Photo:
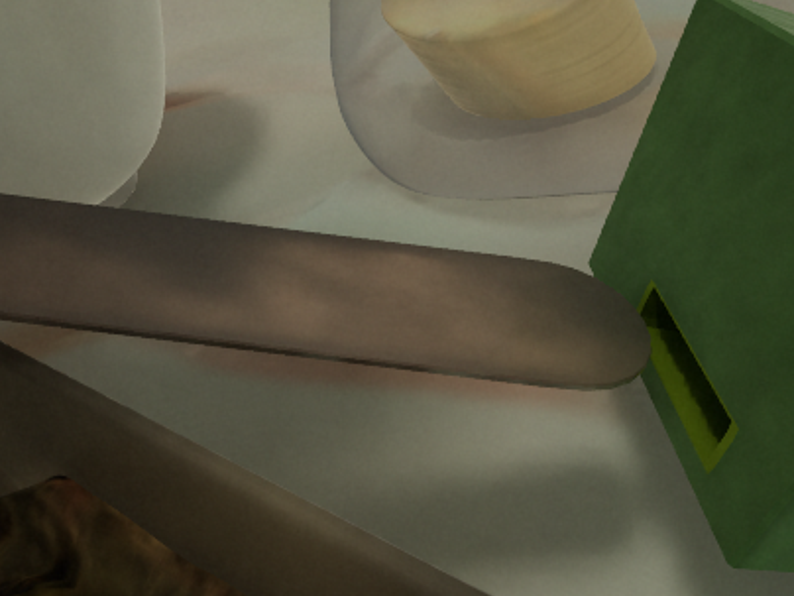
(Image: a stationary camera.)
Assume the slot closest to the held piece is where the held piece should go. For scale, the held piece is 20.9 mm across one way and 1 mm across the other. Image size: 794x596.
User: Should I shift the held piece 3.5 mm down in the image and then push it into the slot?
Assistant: No. Roll the held piece 5° counterclockwise, as seen from its back end. Then make that move, and push it straight in.
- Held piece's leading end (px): (646, 330)
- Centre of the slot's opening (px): (676, 366)
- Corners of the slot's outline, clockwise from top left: (653, 285), (732, 423), (705, 464), (634, 323)
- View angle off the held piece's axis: 63°
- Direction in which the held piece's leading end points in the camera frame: [0.97, 0.09, 0.24]
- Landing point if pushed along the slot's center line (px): (688, 337)
